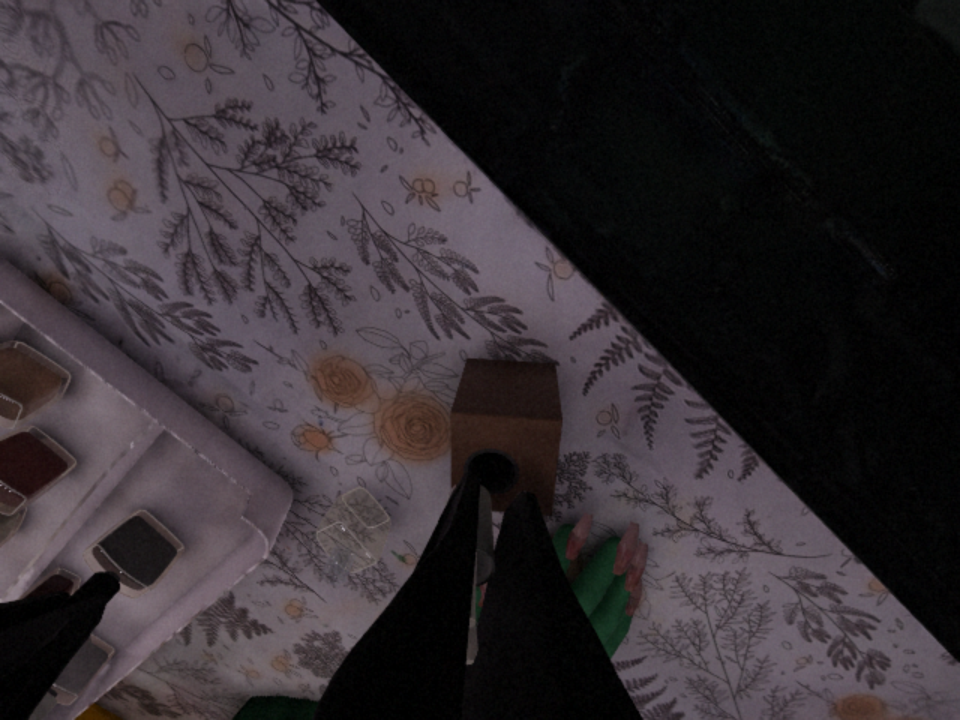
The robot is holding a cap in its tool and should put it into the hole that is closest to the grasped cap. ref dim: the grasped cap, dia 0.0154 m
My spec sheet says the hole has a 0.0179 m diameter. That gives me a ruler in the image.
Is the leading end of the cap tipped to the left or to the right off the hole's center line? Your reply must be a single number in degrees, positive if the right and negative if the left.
-7
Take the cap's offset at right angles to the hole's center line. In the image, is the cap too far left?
Yes
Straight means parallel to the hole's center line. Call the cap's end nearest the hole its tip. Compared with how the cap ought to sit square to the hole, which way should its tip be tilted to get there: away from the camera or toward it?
Toward it
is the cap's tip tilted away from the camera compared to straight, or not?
yes
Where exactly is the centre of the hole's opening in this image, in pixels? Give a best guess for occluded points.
(491, 472)
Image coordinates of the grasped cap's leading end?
(468, 498)
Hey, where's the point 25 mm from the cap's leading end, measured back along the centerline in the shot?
(468, 554)
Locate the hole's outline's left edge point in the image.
(467, 468)
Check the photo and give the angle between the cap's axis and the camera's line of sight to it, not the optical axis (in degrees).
40
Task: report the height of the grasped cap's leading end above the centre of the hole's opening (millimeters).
15.8
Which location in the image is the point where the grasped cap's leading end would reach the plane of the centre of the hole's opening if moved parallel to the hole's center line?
(473, 470)
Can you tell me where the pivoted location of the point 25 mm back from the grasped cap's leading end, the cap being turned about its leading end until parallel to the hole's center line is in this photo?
(458, 554)
